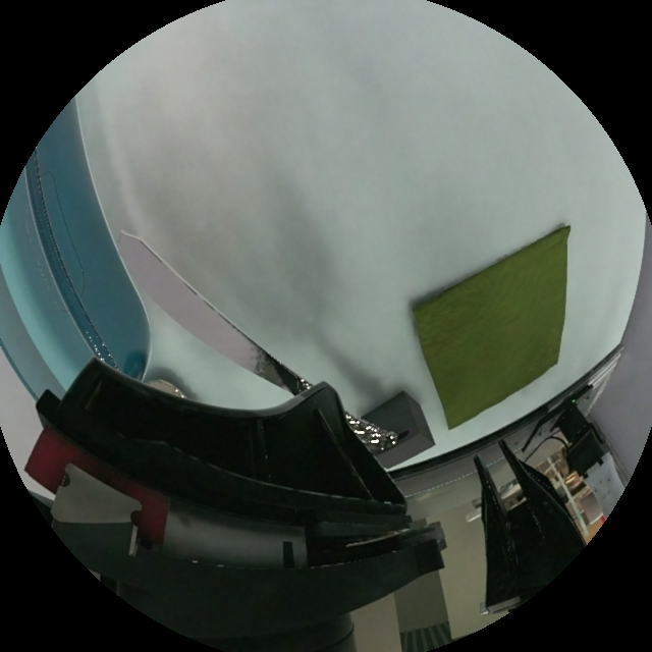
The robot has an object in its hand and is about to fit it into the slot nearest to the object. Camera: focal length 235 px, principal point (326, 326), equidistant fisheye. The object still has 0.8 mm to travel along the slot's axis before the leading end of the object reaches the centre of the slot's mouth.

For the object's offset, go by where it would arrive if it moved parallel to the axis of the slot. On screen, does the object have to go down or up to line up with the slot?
Up

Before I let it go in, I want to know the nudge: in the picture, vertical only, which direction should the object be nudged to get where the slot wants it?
Up

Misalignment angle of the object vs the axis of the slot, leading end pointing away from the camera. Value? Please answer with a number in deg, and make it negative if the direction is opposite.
4

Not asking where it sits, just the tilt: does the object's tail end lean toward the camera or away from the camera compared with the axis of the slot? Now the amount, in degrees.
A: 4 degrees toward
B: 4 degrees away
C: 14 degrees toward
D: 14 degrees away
A

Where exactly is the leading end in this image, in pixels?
(391, 446)

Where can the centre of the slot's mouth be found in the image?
(396, 438)

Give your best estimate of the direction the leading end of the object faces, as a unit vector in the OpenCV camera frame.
[0.66, 0.61, 0.44]

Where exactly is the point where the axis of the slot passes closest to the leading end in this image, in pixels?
(396, 438)

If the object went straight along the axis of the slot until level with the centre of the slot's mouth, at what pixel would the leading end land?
(391, 446)
